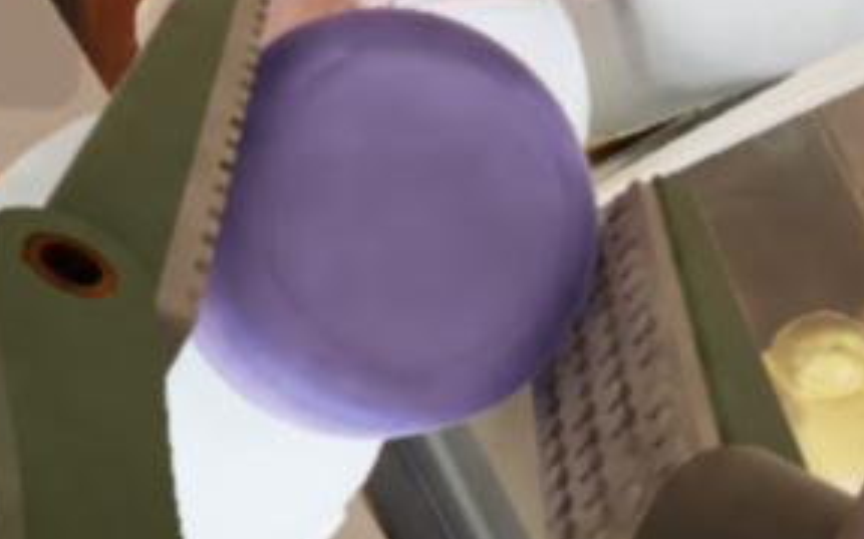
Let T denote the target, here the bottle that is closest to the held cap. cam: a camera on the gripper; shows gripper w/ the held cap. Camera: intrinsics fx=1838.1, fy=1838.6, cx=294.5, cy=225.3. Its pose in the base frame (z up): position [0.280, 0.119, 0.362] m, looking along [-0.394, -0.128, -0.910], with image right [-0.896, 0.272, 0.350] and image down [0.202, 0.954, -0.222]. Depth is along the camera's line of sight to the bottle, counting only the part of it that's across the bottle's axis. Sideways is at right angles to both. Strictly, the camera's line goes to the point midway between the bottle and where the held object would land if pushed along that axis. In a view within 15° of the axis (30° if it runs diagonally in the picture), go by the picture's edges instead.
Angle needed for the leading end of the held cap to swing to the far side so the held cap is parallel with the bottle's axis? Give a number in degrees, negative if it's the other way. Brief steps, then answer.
If it were straight, the held cap would be seen about 26° from end-on
It's seen about 19° from end-on
Its tail end leans 26 - 19 = 7° to the near side, so its leading end points to the far side
Answer: -7
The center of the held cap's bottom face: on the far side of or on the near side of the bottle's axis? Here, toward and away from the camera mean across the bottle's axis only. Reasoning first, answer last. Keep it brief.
Leading end at (358, 236), bottle at (293, 270)
Gap along the axis ≈ 28.8 mm
Pushed straight on, it lands at (265, 289)
Its miss has a component of 33.3 px to the near side
Scale that way ≈ 7.76 px/mm
Offset = 33.3 / 7.76 = 4.3 mm
Answer: Near side
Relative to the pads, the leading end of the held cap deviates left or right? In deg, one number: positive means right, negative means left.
0
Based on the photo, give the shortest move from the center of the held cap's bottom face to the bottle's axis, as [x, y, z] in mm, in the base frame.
[-4.1, -1.4, 0.0]
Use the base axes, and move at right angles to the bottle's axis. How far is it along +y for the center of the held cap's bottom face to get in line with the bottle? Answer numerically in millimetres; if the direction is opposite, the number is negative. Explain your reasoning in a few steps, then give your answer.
Move toward the bottom of the picture ≈ -0.3 mm, along [-0.26, 0.97, 0.00]
Move to the far side ≈ 4.3 mm, along [-0.97, -0.26, 0.00]
y: -0.3 × 0.97 + 4.3 × -0.26 = -1.4 mm
Answer: -1.4
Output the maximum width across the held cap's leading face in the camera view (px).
407 px
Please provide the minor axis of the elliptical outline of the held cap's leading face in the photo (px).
382 px
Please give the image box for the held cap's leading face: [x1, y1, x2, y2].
[159, 39, 547, 440]
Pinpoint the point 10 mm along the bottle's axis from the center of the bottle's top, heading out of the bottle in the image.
(323, 252)
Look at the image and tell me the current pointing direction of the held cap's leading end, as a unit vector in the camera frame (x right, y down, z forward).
[-0.25, 0.17, 0.95]
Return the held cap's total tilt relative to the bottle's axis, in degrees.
7°
